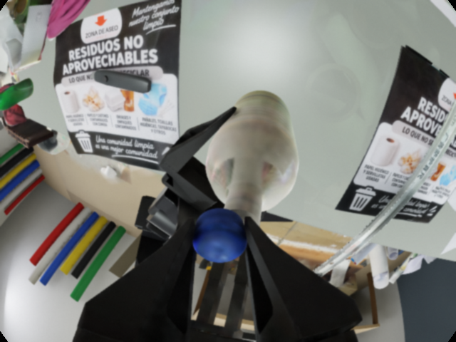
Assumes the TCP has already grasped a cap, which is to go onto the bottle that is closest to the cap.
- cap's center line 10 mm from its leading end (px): [219, 239]
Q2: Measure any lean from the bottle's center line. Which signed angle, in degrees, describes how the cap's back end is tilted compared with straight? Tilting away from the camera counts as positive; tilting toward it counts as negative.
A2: -19.6°
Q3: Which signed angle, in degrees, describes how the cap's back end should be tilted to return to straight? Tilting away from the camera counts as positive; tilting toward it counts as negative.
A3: +19.6°
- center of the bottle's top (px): [239, 222]
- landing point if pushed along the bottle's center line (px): [223, 217]
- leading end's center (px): [219, 228]
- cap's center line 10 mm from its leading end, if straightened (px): [215, 243]
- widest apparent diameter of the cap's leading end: 49 px
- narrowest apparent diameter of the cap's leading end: 39 px
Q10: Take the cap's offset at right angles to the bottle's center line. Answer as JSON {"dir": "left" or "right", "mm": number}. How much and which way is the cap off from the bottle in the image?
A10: {"dir": "left", "mm": 10.6}
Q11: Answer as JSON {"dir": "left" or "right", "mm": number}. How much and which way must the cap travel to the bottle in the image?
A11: {"dir": "right", "mm": 10.6}
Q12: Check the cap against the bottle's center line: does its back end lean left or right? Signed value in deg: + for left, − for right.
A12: -11.5
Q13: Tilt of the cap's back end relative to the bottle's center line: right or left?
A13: right
